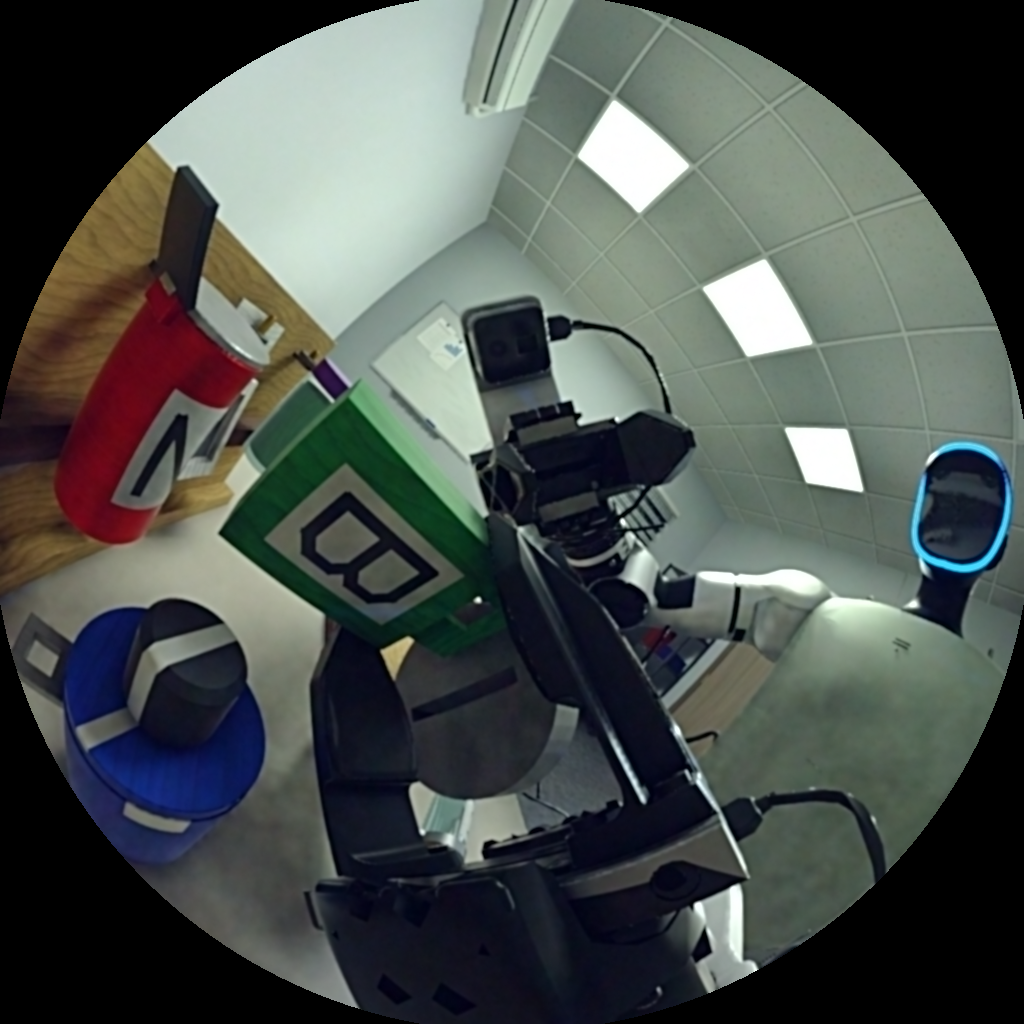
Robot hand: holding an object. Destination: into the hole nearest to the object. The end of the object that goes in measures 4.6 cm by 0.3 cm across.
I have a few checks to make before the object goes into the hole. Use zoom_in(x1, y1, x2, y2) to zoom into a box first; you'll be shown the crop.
zoom_in(150, 280, 710, 840)
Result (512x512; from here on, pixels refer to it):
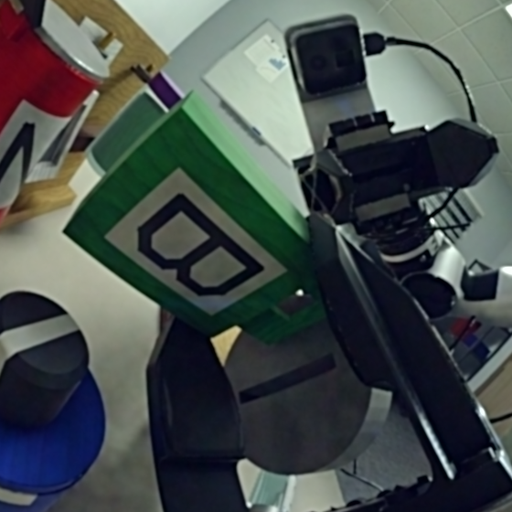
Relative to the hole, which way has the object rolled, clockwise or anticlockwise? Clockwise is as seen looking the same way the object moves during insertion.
Anticlockwise
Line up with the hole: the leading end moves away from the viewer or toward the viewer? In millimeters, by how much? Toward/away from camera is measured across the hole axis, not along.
Away, 8.8 mm
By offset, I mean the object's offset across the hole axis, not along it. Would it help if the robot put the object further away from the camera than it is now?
Yes
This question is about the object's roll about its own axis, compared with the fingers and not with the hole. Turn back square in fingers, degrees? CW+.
-2°
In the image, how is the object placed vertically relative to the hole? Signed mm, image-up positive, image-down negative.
+27.7 mm
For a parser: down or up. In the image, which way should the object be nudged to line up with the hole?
down
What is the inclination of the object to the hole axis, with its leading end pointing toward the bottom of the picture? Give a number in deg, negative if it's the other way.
+7
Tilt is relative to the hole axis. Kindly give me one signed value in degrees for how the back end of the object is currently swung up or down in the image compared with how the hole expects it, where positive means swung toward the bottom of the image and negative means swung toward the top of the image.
-7°
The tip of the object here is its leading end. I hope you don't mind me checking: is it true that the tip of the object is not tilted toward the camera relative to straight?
No
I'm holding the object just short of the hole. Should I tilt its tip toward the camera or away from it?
Away from the camera.
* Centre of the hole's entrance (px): (282, 381)
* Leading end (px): (315, 318)
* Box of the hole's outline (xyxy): [238, 352, 336, 404]
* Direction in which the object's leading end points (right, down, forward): [0.51, 0.63, 0.59]
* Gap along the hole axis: 5.6 mm
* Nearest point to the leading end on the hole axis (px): (273, 379)
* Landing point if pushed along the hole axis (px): (323, 323)
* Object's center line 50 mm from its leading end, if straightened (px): (214, 260)
